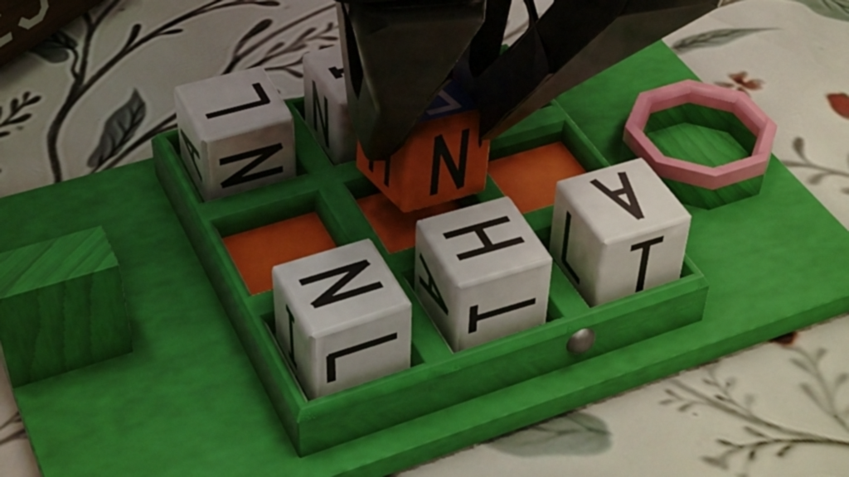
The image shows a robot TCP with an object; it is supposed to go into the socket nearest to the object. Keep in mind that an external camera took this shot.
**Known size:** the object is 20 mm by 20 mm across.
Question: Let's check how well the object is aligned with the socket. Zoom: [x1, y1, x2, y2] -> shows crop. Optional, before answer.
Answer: [310, 50, 610, 350]
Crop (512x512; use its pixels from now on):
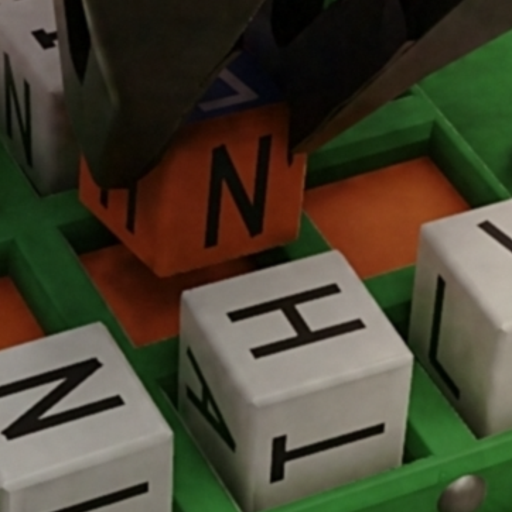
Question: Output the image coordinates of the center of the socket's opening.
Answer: (183, 258)
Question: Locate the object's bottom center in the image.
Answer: (187, 223)
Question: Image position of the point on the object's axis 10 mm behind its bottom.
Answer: (193, 151)
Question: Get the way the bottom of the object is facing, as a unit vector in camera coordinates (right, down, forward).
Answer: [-0.07, 0.83, 0.56]
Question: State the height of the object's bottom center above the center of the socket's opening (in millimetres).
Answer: 6
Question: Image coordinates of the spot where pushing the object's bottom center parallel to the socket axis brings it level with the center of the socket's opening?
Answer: (186, 260)
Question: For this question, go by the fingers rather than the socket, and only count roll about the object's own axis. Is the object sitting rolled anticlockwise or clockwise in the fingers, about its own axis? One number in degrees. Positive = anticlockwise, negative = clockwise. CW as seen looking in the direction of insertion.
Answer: 13
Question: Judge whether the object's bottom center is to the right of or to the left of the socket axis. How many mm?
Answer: 0 mm
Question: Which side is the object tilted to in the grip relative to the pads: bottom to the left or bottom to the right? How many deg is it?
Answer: 0°
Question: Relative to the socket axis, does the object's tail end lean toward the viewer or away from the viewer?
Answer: Away
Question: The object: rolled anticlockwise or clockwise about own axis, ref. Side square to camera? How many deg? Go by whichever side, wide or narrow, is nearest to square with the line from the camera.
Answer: 34° anticlockwise
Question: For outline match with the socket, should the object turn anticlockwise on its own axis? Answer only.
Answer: No
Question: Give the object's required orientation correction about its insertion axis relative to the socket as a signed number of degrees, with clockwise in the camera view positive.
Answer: 6°
